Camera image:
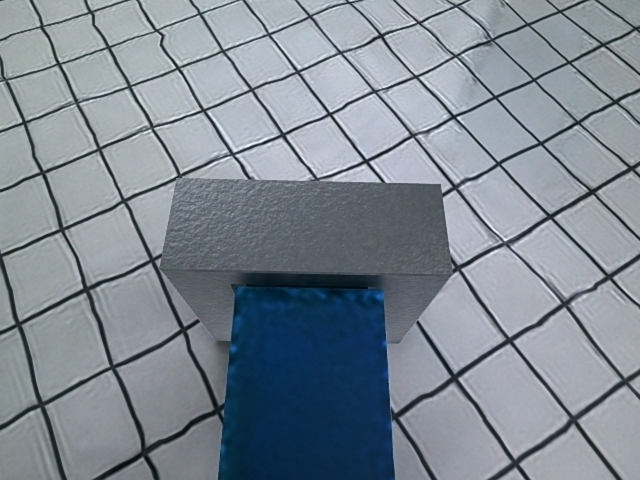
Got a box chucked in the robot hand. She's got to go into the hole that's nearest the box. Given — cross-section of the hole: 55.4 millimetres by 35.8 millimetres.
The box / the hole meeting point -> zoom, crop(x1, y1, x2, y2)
crop(150, 130, 500, 480)
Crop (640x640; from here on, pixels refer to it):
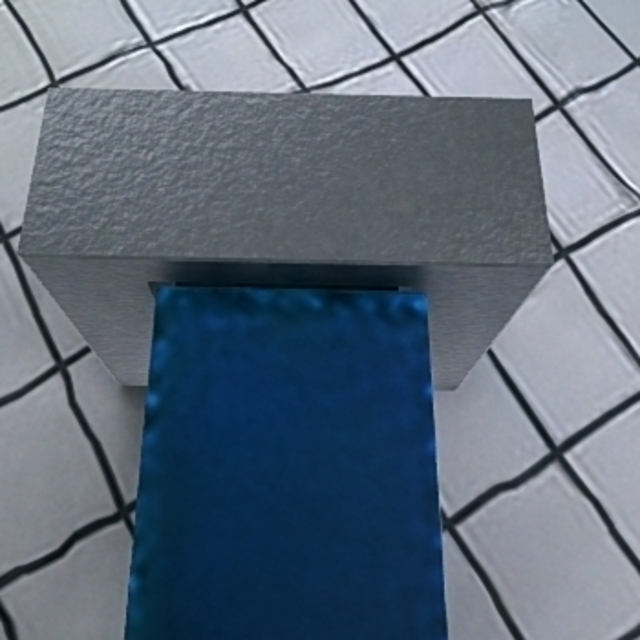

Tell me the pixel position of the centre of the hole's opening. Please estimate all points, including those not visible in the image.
(285, 313)

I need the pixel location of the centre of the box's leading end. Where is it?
(293, 313)

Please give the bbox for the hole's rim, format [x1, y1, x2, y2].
[146, 281, 422, 339]

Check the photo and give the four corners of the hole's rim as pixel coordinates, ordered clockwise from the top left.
(146, 281), (422, 286), (400, 339), (170, 335)

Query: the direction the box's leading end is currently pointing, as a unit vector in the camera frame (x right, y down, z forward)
[0.00, -0.90, 0.44]

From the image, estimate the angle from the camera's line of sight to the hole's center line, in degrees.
71

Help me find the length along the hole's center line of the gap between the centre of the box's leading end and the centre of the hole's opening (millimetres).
1

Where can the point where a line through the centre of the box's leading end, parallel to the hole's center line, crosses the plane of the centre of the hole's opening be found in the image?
(293, 307)

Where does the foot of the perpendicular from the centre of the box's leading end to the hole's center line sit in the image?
(285, 318)

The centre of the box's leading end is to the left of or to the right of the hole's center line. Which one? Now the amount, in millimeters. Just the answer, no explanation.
2 mm right

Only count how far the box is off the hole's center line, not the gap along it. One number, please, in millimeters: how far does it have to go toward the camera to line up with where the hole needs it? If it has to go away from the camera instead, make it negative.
-4 mm

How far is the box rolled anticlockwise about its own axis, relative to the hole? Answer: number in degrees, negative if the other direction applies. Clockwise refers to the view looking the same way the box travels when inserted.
-1

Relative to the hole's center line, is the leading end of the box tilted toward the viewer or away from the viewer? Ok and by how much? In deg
1° toward

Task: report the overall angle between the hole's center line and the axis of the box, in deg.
1
